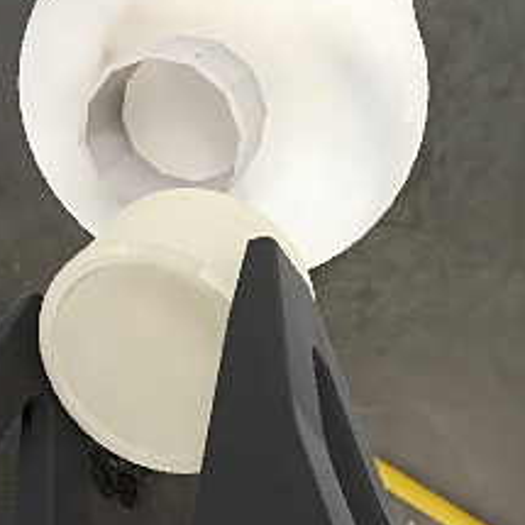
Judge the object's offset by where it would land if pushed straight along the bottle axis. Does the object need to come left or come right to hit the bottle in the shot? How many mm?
Left, 10.2 mm
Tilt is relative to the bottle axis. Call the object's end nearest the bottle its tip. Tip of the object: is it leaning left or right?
Right.
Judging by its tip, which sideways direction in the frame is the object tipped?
Right
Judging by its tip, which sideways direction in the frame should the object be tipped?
Left
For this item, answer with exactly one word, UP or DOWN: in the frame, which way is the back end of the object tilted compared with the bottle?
UP
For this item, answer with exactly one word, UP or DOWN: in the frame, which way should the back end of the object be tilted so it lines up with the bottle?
DOWN
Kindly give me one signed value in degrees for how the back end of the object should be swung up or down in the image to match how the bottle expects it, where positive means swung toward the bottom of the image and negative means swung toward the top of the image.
+3°
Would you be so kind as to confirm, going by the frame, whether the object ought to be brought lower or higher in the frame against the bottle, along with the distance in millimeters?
Higher, 25.6 mm
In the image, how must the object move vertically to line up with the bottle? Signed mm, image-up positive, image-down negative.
+25.6 mm
